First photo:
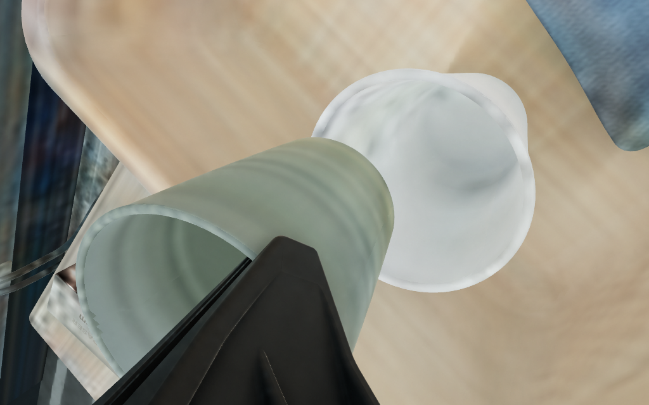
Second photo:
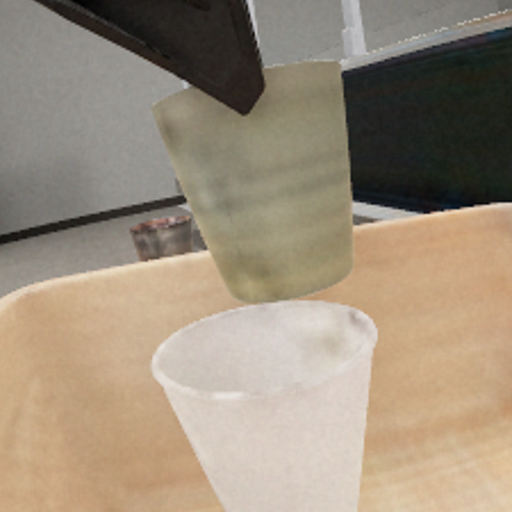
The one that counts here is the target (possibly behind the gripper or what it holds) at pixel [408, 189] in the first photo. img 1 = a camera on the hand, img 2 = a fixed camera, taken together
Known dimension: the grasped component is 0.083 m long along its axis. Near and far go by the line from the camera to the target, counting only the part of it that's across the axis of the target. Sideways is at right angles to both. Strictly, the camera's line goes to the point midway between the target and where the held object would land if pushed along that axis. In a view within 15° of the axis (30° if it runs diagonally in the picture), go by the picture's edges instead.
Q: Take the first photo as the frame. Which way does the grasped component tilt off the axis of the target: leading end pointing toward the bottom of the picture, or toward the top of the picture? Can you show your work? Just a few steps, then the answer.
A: Leading end at (328, 202)
20 mm back along its center line: (304, 227)
If it were straight, that would be at (301, 223)
The difference has a component of 5.1 px toward the bottom of the picture
At about 2.9 px/mm, that's 5.1 / 2.9 = 1.8 mm
Its rear end leans asin(1.8 / 20) = 5° that way, so its leading end points toward the top of the picture
Answer: up
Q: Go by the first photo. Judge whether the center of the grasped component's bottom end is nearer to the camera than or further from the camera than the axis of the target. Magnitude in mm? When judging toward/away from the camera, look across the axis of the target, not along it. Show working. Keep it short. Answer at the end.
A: The first photo: leading end at (328, 202), target at (408, 189)
The second photo: leading end at (292, 281), target at (262, 339)
Let g be the gap along the axis, d the offset away from the first photo's camera, and s the offset downward in the first photo
s ≈ -15.5 mm
In the first photo it looks 24.7 mm out along the axis: 0.47 g + 0.88 d + 0.07 s = 24.7
In the second photo it looks 21.4 mm out along the axis: 0.92 g + 0.38 d + 0.01 s = 21.4
Solving: g = 14.5 mm, d = 21.5 mm
Answer: 21.5 mm further
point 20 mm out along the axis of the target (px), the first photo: (388, 208)
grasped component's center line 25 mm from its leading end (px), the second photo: (278, 224)
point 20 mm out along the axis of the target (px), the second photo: (254, 290)
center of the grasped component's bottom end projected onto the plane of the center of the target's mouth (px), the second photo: (296, 313)
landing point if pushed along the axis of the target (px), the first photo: (344, 190)
